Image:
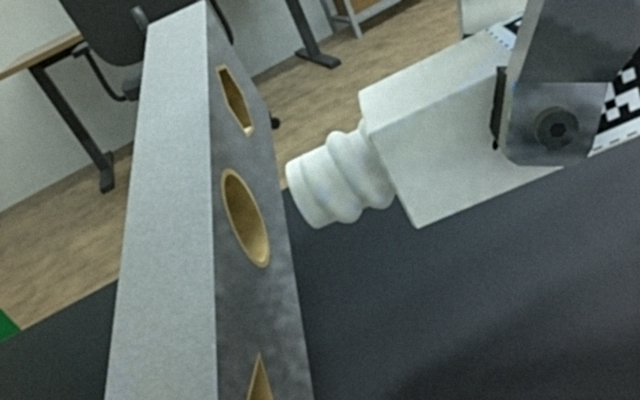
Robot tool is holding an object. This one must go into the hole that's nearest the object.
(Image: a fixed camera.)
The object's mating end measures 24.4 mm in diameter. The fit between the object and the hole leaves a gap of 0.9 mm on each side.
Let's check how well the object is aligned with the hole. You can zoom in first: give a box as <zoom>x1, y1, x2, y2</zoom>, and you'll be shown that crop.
<zoom>160, 0, 530, 370</zoom>
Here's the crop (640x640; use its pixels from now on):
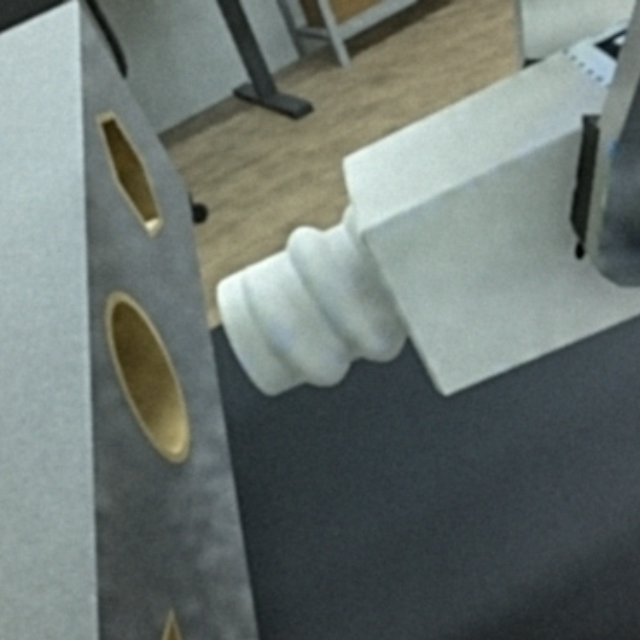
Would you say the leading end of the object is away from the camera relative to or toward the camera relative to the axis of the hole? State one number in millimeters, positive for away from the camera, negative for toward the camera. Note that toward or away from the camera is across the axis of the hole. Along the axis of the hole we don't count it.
0.6
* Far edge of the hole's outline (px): x=170, y=368
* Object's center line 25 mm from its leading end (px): x=388, y=273
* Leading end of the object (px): x=246, y=339
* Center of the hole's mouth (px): x=150, y=376
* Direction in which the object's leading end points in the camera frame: [-0.89, 0.40, 0.22]
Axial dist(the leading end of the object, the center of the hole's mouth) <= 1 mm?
No
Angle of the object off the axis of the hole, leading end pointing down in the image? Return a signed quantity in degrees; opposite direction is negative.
3
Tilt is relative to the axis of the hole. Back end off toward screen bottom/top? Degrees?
Toward screen top, 3°
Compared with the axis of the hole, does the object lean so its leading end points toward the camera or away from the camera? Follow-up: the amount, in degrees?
4 deg away
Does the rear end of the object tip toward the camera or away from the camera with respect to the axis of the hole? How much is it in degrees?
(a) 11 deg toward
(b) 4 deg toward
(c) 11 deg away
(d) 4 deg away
b
